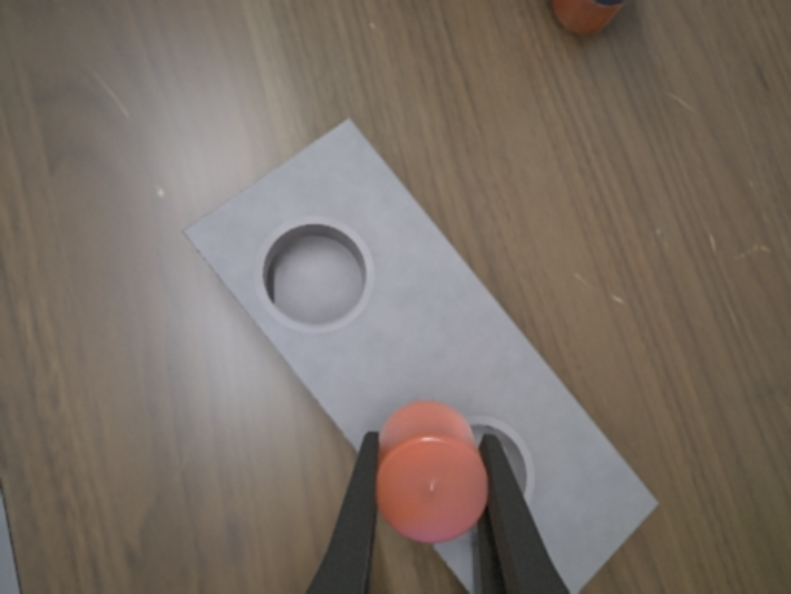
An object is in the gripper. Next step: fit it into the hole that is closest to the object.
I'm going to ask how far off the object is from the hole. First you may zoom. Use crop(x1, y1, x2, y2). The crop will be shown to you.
crop(200, 194, 600, 594)
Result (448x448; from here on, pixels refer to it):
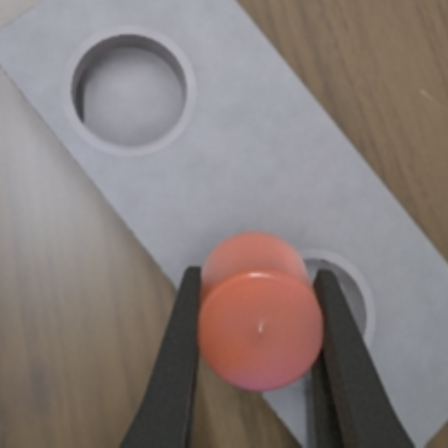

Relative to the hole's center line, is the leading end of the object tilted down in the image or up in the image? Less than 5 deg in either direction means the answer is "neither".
Up

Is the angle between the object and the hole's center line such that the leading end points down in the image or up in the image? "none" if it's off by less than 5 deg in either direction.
Up

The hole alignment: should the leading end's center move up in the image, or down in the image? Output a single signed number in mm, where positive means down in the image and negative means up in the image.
10

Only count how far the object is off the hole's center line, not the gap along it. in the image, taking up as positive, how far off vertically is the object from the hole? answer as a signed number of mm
+10 mm

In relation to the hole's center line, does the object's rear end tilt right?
No

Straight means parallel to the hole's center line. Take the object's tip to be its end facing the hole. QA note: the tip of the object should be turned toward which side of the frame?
Left

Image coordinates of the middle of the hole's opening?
(312, 317)

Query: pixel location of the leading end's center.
(254, 284)

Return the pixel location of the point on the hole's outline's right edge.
(366, 315)

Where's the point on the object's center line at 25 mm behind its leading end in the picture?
(260, 331)

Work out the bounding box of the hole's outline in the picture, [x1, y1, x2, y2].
[256, 258, 366, 378]

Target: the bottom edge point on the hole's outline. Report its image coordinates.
(314, 378)

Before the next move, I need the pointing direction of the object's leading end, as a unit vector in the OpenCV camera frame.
[0.01, -0.09, 1.00]

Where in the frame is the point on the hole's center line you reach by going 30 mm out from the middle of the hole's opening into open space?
(360, 347)

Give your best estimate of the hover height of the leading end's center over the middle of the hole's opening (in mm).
5 mm

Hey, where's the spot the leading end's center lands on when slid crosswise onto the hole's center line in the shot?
(319, 321)

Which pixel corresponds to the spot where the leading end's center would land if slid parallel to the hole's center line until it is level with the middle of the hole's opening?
(249, 280)

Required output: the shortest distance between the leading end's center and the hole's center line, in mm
20 mm
